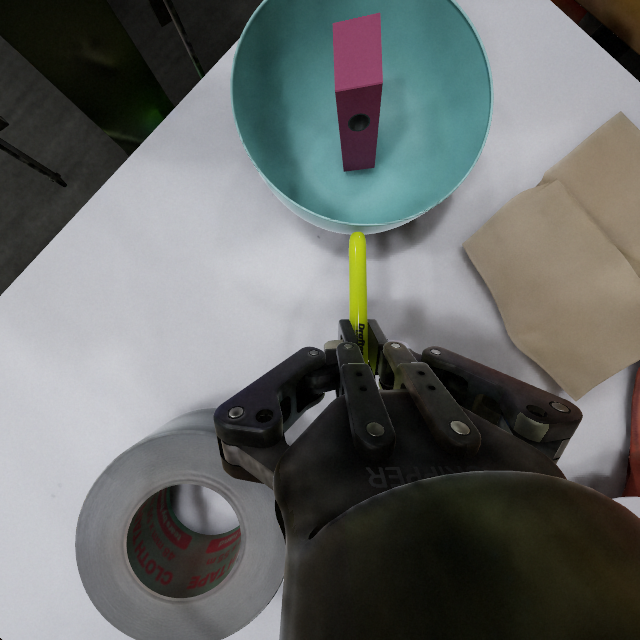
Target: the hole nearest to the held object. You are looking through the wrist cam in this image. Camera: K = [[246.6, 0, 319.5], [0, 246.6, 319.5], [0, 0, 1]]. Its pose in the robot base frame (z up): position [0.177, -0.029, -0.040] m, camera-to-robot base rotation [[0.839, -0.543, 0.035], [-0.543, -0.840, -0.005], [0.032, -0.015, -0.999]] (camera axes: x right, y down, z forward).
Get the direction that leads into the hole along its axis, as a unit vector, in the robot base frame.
[0.52, 0.86, 0.00]

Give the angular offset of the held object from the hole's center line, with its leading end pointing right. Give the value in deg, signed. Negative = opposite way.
1.0

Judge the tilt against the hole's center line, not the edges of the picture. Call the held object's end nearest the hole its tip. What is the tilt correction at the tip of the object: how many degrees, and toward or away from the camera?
2.2° toward the camera

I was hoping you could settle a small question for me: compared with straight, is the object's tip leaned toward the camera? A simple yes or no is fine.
No

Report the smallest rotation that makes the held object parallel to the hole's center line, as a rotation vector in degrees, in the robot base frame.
[2, -1, 1]

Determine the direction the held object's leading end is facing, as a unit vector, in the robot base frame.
[0.54, 0.84, -0.03]

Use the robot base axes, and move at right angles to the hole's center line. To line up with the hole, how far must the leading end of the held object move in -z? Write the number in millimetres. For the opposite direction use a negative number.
0
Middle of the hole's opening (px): (359, 122)
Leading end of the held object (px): (357, 233)
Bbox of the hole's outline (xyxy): [349, 114, 368, 130]
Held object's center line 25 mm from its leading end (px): (357, 269)
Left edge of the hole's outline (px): (349, 124)
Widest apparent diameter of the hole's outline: 20 px
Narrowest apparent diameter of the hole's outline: 15 px
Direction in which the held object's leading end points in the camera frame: [-0.01, -1.00, 0.05]
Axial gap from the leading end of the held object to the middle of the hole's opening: 76 mm
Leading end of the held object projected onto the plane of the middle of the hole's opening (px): (353, 123)
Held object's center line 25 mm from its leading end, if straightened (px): (358, 270)
